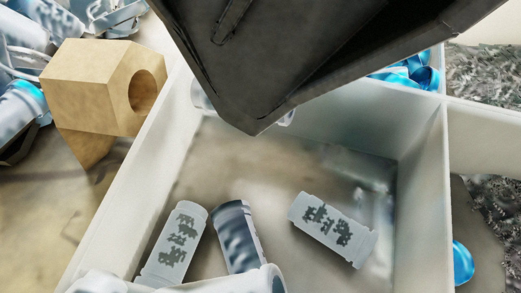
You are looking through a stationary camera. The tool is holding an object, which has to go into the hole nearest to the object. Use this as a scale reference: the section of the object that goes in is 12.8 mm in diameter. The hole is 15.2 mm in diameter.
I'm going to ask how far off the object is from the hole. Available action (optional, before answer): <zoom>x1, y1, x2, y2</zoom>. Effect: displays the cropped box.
<zoom>100, 0, 250, 150</zoom>
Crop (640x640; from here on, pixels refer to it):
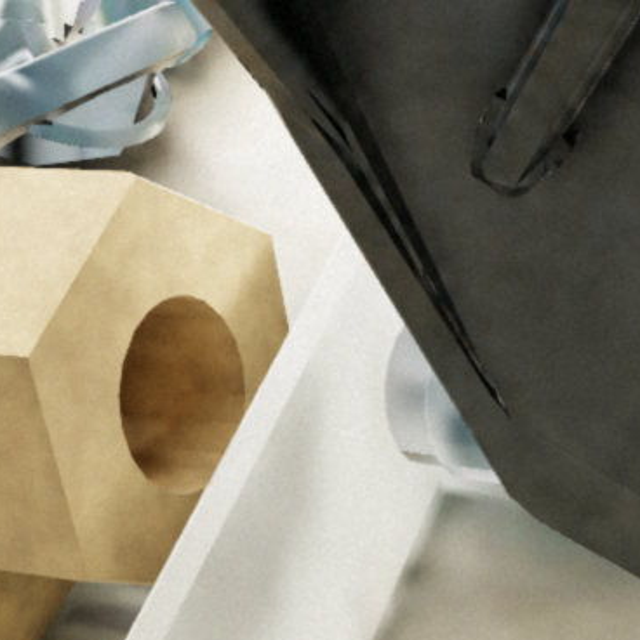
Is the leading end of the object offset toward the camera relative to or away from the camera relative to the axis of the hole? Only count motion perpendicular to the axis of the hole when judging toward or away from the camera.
Away
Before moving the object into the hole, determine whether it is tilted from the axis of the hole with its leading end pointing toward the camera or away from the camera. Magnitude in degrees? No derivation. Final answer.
Toward, 1°
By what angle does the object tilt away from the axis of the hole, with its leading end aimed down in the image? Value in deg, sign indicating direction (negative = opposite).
-2
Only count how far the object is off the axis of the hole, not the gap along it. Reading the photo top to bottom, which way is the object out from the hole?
Toward the top
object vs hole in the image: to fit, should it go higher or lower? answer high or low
low
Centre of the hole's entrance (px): x=185, y=396
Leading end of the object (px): x=422, y=384
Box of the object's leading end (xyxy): [381, 305, 459, 462]
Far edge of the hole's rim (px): x=245, y=400
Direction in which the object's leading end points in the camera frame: [-0.94, -0.16, 0.32]
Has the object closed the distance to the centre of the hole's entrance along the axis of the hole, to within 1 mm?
No
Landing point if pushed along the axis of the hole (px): x=196, y=364
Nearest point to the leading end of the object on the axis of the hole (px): x=411, y=417
